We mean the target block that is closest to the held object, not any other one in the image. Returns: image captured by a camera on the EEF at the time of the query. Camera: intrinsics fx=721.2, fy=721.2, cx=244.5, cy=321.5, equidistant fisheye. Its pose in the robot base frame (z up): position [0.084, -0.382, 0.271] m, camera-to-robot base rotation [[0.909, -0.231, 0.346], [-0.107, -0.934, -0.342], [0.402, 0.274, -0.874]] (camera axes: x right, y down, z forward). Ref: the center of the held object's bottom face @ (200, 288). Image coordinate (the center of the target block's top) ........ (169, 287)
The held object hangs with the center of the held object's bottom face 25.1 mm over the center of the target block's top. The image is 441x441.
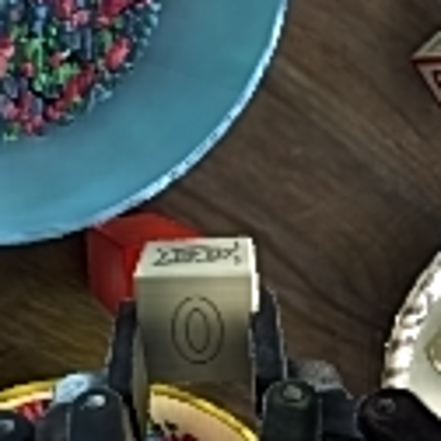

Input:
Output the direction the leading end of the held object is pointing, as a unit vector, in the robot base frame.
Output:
[0.38, 0.06, -0.92]
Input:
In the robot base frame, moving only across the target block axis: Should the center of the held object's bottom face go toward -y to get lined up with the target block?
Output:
Yes
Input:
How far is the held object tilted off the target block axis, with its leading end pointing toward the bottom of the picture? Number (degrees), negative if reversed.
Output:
-6
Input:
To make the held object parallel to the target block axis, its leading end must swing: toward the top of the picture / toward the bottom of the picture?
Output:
Down
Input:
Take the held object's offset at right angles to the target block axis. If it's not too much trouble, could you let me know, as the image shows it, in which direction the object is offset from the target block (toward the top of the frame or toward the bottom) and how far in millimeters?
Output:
Toward the top of the frame, 5.4 mm
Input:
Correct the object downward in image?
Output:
Yes
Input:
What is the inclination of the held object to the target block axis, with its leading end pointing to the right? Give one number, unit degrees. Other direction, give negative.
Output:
22
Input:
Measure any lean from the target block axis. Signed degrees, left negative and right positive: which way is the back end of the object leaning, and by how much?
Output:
-22°
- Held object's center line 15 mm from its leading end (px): (199, 308)
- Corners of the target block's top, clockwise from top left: (122, 247), (210, 237), (213, 323), (129, 337)
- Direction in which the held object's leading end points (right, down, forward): [-0.03, -0.39, 0.92]
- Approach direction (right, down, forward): [-0.40, -0.27, 0.87]
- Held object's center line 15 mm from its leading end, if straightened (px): (220, 301)
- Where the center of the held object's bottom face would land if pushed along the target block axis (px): (173, 270)
